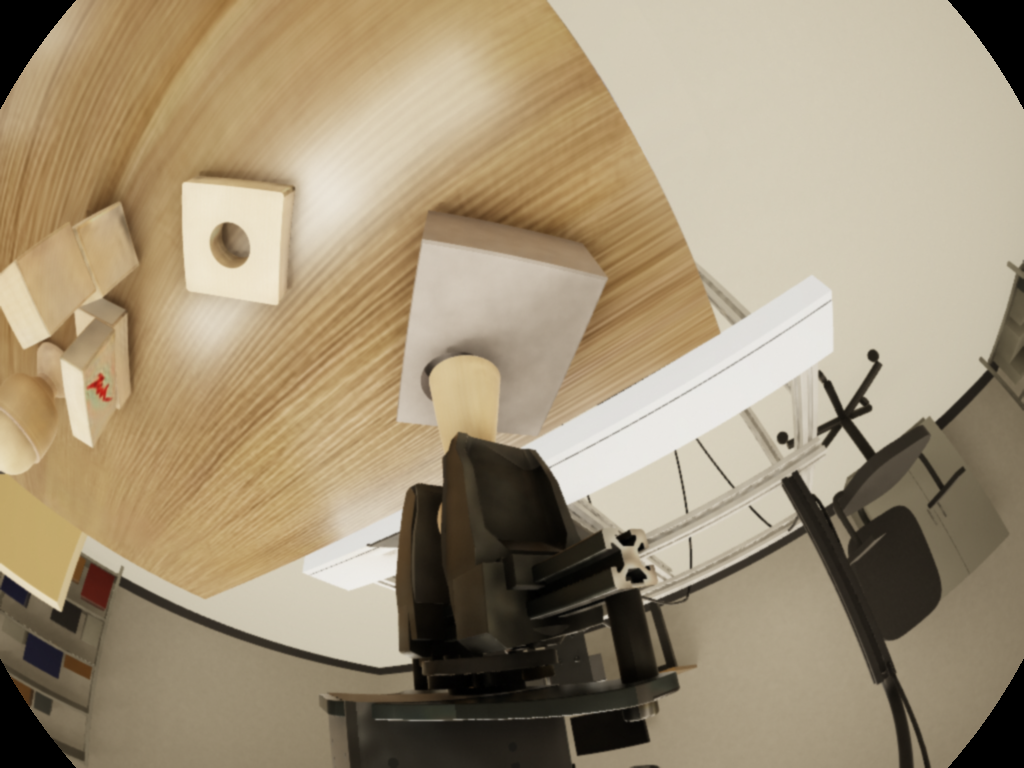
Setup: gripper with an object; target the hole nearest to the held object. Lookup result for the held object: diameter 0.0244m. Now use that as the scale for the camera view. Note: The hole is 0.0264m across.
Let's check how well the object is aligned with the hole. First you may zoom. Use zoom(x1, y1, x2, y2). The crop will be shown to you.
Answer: zoom(370, 270, 550, 450)
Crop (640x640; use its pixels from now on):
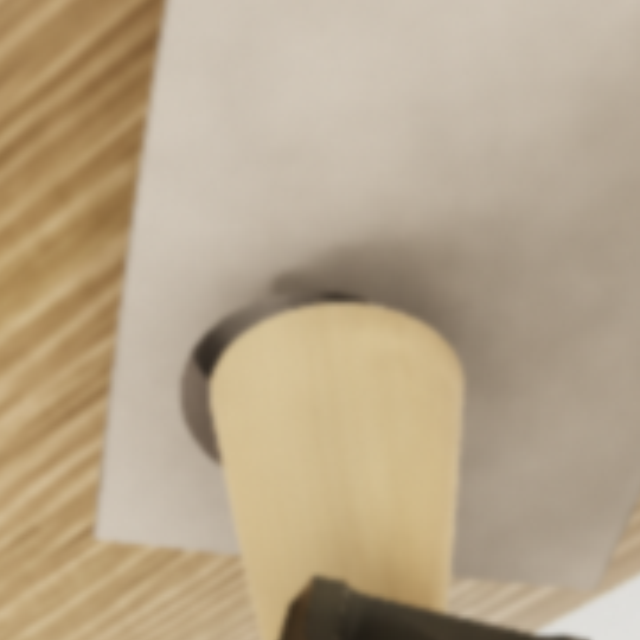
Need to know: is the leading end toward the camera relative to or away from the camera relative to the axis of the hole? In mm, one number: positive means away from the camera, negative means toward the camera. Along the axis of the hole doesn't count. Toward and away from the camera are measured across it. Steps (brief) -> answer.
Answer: Leading end at (336, 390), hole at (311, 397)
Gap along the axis ≈ 4.7 mm
Pushed straight in, it lands at (335, 359)
Its miss has a component of 36.9 px toward the camera
Scale that way ≈ 7.76 px/mm
Offset = 36.9 / 7.76 = 4.8 mm
Answer: -4.8
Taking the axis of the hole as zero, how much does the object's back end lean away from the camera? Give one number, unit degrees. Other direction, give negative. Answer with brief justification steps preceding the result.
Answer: If it were straight, the object would be seen about 40° from end-on
It's seen about 49° from end-on
Its back end leans 49 - 40 = 9° away from the camera, so its leading end points toward the camera
Answer: +9
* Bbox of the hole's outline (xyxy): [180, 291, 441, 492]
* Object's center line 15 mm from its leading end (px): (345, 517)
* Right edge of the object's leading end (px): (463, 384)
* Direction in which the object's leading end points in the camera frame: [-0.12, -0.76, 0.64]
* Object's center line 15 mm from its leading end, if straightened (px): (343, 500)
